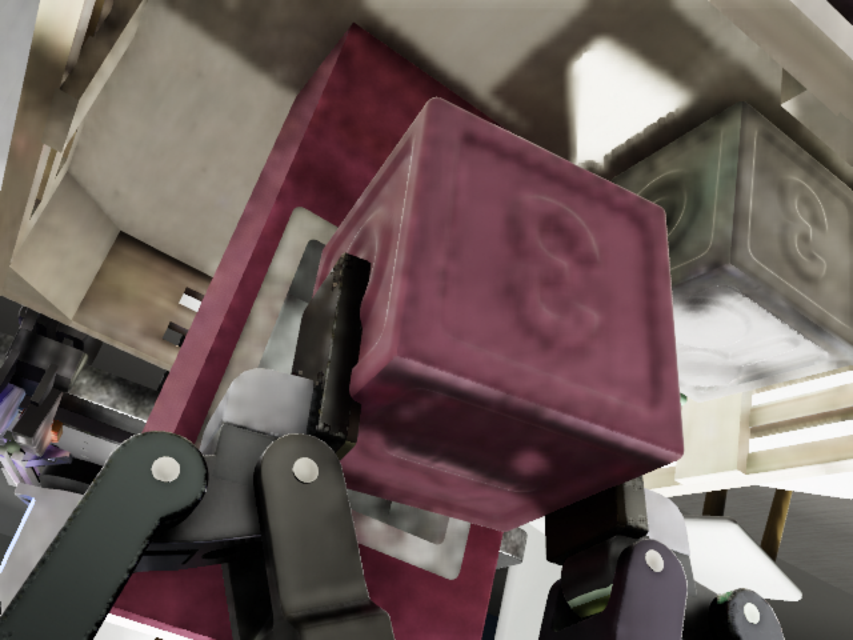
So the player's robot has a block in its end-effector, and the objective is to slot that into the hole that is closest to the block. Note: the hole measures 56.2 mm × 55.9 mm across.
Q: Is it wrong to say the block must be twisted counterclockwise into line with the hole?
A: Yes

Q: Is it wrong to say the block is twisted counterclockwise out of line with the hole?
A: No

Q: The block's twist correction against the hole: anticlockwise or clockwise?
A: The twist correction is clockwise.

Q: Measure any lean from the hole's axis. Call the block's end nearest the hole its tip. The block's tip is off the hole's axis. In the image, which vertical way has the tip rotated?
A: Down

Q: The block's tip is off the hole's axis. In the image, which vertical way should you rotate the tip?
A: Up

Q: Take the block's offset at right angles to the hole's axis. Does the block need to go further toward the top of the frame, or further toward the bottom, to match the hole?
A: Further toward the top

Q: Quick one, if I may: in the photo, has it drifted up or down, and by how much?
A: Down, 2.8 mm
